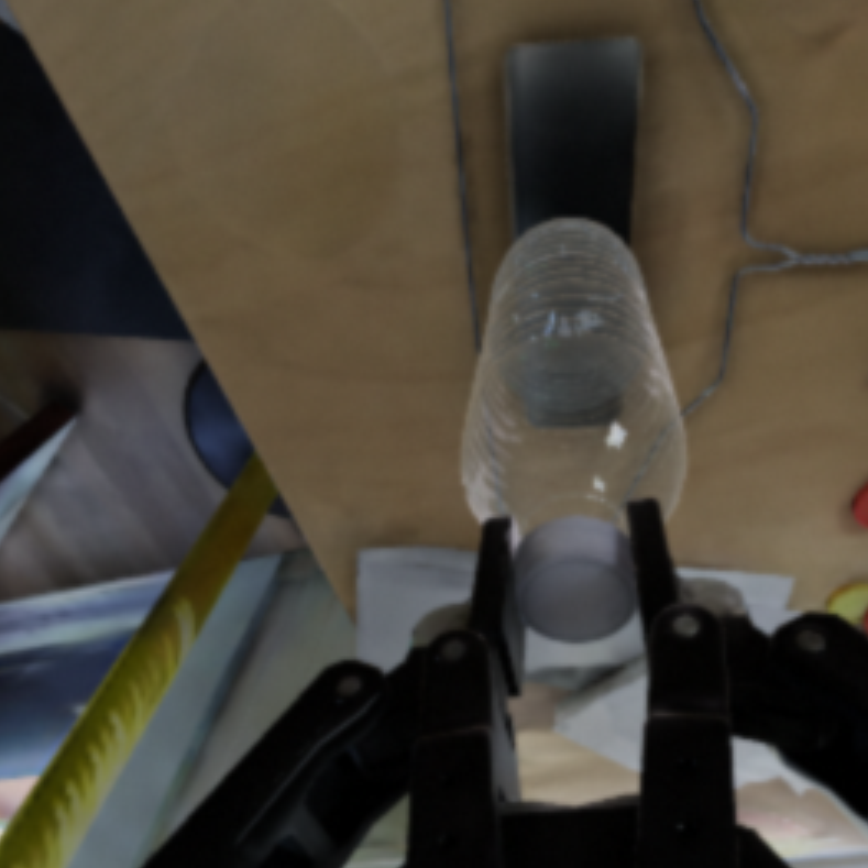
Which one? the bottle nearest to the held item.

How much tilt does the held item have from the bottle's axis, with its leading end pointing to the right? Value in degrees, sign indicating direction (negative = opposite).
0

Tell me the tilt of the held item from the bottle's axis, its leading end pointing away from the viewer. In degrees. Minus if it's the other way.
-1

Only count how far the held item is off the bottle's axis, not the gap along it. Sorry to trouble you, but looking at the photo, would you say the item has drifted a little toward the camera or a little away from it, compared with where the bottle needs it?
toward

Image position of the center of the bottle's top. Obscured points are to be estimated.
(574, 544)

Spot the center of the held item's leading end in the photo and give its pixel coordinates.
(575, 566)

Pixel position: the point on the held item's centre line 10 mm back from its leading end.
(575, 596)

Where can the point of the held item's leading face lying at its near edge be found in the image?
(573, 515)

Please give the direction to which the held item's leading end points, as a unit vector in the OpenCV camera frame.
[0.05, -0.65, 0.76]

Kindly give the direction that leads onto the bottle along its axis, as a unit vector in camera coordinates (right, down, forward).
[0.05, -0.64, 0.77]

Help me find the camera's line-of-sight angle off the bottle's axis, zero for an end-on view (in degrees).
37

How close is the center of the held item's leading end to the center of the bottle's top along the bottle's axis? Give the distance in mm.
10.1 mm

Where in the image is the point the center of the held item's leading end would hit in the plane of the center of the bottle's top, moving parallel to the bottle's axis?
(574, 539)
